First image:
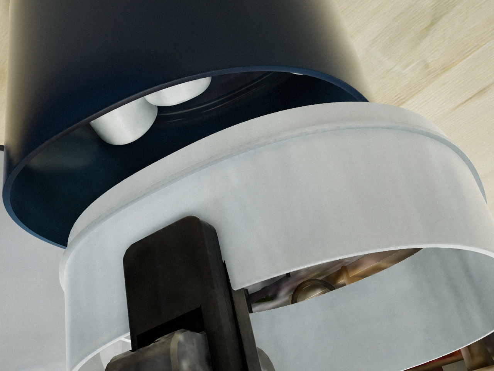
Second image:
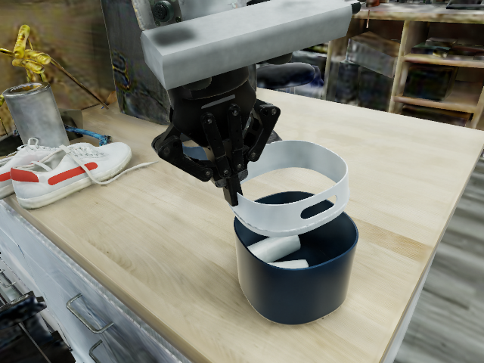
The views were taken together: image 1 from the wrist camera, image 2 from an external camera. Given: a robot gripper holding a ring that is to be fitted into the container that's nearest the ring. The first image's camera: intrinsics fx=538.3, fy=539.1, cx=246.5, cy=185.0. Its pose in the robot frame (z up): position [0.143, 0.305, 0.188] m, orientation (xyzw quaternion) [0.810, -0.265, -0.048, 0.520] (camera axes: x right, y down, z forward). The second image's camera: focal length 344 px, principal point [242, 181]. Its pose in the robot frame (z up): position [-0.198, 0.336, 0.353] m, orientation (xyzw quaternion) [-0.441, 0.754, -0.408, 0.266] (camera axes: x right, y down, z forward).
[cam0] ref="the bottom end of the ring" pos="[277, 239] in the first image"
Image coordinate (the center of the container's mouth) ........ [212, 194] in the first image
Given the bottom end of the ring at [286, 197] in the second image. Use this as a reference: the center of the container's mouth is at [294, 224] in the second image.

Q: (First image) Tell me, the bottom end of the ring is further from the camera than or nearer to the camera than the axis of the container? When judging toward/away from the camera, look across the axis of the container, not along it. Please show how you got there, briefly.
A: The first image: leading end at [277, 239], container at [212, 194]
The second image: leading end at [286, 197], container at [294, 224]
Let g be the gap along the axis, d the offset away from the first image's camera, and s the offset to the right in the first image
s ≈ 19.7 mm
In the first image it looks 19.7 mm out along the axis: 0.89 g + 0.45 d - 0.02 s = 19.7
In the second image it looks -10.6 mm across the axis (right is positive): 0.98 d - 0.22 s = -10.6
Solving: g = 25.8 mm, d = -6.4 mm
Answer: nearer
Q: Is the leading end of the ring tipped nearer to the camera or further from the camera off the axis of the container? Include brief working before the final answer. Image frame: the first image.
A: If it were straight, the ring would be seen about 69° from end-on
It's seen about 63° from end-on
Its back end leans 69 - 63 = 6° nearer to the camera, so its leading end points further from the camera
Answer: further
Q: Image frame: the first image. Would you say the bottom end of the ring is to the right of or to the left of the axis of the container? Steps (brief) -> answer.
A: Leading end at [277, 239], container at [212, 194]
Gap along the axis ≈ 25.9 mm
Pushed straight in, it lands at [261, 175]
Its miss has a component of 52.6 px to the right
Scale that way ≈ 2.67 px/mm
Offset = 52.6 / 2.67 = 19.7 mm
Answer: right
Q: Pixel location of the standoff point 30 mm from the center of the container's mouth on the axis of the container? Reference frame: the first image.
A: [226, 268]
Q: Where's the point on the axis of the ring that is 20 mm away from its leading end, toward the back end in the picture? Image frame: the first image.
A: [290, 293]
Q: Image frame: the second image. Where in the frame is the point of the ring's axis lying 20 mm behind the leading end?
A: [284, 183]
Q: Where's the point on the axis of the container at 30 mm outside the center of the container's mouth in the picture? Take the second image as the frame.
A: [295, 203]
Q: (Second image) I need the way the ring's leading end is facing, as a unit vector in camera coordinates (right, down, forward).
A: [0.14, 0.84, 0.53]
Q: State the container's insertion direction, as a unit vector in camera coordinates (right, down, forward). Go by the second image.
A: [0.04, 0.85, 0.53]
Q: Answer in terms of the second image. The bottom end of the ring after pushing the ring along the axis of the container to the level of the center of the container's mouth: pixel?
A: [285, 214]
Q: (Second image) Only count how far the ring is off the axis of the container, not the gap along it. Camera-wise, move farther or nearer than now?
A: Nearer
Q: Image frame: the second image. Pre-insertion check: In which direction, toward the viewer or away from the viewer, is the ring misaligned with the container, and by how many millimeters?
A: Away from the viewer, 18.0 mm
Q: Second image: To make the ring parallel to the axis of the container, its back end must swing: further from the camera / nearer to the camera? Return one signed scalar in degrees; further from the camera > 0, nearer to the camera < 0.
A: 1
